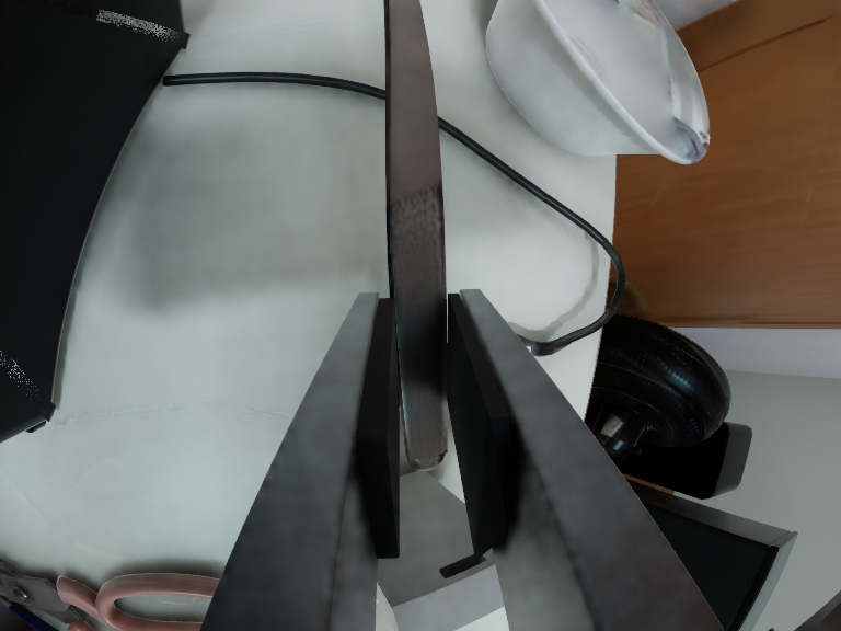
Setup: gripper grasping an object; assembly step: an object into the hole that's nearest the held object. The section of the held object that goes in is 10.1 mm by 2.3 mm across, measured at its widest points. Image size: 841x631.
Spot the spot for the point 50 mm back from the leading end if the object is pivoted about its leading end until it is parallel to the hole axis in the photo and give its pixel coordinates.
[394, 252]

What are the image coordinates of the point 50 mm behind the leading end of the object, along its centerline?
[412, 249]

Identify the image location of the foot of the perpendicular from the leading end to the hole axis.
[449, 472]

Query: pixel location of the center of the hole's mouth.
[462, 565]

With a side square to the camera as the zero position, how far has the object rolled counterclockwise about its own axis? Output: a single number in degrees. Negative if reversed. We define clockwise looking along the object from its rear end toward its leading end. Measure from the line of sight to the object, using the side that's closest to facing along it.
15

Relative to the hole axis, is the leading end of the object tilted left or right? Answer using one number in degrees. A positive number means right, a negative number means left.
-4

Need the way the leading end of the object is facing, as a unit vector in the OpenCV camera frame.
[0.06, 0.98, 0.20]

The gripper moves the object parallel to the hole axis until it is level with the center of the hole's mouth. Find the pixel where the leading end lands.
[442, 561]

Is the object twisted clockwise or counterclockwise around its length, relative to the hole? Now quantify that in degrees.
clockwise, 8 degrees

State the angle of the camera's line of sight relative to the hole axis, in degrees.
48 degrees

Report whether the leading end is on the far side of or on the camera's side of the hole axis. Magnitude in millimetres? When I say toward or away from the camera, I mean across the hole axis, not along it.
far side, 3.0 mm

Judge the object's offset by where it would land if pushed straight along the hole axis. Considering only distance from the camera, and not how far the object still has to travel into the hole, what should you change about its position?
Move it closer to the camera

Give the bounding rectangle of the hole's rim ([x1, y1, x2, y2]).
[437, 551, 487, 579]

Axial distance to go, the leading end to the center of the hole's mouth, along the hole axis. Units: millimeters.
28.7 mm

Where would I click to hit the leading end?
[427, 470]

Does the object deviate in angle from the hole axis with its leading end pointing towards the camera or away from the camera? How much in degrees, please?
away, 9 degrees

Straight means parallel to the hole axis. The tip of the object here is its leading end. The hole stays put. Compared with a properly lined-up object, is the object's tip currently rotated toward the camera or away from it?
The tip is rotated 9° away from the camera.

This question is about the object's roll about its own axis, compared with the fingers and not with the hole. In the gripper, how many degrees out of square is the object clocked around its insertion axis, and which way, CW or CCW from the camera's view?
14° CCW

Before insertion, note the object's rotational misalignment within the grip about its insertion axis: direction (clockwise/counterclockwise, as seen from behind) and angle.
Counterclockwise, 14°
